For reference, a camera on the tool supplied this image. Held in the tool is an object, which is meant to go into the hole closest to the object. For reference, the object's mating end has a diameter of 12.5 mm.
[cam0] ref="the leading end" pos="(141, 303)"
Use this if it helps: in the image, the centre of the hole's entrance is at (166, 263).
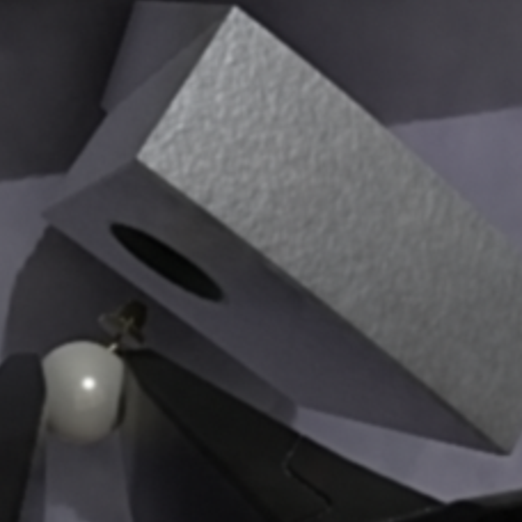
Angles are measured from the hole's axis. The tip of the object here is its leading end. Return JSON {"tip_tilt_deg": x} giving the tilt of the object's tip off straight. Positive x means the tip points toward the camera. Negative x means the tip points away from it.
{"tip_tilt_deg": -6}

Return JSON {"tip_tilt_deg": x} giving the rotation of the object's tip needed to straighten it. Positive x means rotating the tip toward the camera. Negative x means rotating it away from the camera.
{"tip_tilt_deg": 6}

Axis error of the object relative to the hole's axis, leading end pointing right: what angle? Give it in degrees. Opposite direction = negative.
0

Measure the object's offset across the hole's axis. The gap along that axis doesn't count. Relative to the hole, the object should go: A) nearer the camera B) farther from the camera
A

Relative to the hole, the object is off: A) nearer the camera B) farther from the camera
B

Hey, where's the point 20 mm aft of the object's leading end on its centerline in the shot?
(55, 431)

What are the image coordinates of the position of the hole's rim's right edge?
(222, 300)

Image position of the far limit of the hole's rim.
(159, 274)

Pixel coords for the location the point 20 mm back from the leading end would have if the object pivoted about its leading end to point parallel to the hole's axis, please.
(53, 430)

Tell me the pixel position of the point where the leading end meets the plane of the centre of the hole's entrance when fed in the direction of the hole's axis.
(161, 272)
